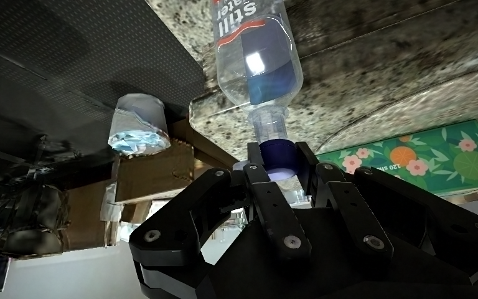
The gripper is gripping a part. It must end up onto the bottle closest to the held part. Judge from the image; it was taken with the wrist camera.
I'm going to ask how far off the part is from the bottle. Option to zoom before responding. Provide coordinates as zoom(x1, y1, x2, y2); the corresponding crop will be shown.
zoom(210, 110, 310, 210)
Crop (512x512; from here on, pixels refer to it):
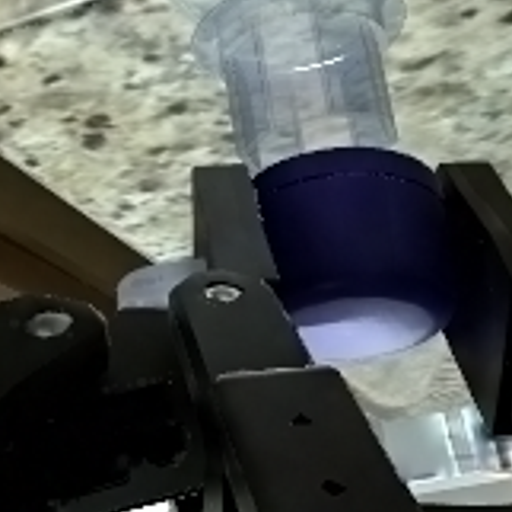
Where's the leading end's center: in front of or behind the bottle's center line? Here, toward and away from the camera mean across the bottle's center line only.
Behind
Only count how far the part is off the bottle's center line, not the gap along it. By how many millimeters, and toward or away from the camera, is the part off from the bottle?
3 mm away from the camera.
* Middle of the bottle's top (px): [318, 148]
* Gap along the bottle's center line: 7 mm
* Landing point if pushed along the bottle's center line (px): [330, 153]
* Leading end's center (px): [338, 197]
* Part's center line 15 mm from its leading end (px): [347, 293]
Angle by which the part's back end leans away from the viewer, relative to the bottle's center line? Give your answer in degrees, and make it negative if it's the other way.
-7
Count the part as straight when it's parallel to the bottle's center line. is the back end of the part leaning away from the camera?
no
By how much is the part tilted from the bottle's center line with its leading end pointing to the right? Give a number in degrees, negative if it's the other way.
4
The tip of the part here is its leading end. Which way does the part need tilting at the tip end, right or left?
Left
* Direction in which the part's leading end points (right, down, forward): [-0.01, -0.88, 0.48]
